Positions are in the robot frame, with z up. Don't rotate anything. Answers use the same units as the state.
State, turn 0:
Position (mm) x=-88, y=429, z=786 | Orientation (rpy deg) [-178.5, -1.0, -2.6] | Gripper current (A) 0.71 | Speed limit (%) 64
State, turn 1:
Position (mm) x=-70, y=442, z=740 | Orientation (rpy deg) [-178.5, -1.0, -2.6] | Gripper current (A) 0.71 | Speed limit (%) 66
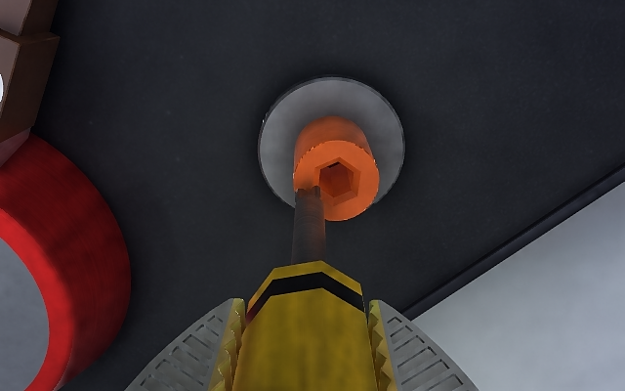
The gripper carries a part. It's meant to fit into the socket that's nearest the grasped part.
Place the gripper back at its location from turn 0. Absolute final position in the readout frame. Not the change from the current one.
x=-88, y=429, z=786
